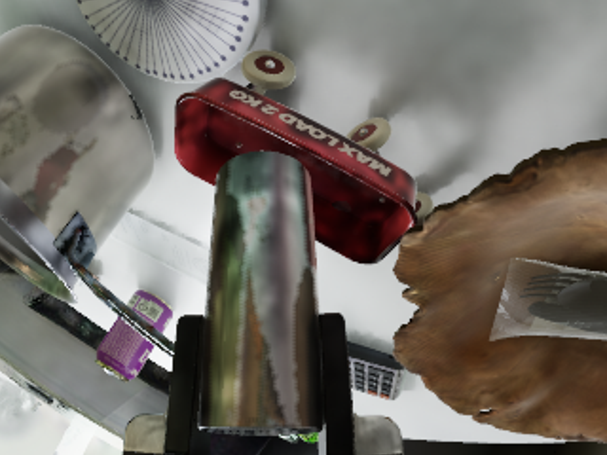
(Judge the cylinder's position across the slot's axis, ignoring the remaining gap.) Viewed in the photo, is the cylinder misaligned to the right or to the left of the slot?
Left
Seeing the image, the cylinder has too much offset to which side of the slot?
The left
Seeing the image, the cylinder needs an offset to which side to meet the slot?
The right
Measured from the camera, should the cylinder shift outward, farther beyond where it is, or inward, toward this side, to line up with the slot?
Outward
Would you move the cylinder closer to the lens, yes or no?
No
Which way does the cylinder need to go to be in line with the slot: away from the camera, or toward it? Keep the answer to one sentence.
It needs to go away from the camera.
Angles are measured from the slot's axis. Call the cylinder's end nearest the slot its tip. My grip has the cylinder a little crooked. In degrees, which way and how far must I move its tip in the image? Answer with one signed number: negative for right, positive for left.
-24.8°
